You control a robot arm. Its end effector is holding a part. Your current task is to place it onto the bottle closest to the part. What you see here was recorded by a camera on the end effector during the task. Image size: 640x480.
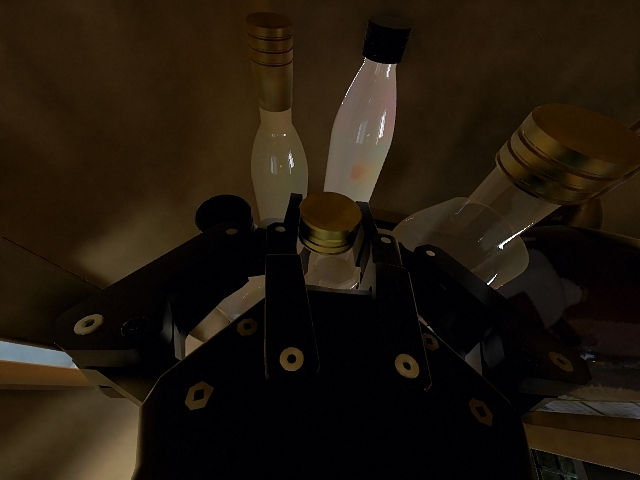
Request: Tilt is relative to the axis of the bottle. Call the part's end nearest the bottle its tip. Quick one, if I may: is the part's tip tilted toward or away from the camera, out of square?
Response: Toward
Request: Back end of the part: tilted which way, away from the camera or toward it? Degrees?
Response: Away from the camera, 9°
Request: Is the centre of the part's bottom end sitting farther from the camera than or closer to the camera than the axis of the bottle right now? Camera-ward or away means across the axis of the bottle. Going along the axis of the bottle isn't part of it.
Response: Farther
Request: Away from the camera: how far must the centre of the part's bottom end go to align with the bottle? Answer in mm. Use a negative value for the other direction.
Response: -13
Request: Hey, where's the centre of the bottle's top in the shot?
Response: (336, 262)
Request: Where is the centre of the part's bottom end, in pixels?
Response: (326, 233)
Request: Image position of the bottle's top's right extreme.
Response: (364, 269)
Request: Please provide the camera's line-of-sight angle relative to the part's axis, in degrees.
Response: 45 degrees
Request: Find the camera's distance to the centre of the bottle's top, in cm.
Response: 13.1 cm
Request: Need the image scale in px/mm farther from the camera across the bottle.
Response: 1.5
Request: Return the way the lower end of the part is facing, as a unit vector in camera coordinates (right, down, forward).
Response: [-0.11, 0.67, 0.73]
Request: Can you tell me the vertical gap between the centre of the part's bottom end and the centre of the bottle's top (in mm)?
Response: 6 mm
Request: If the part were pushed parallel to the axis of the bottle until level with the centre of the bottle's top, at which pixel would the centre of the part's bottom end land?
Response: (325, 239)
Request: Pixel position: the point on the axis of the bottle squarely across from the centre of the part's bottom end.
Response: (338, 256)
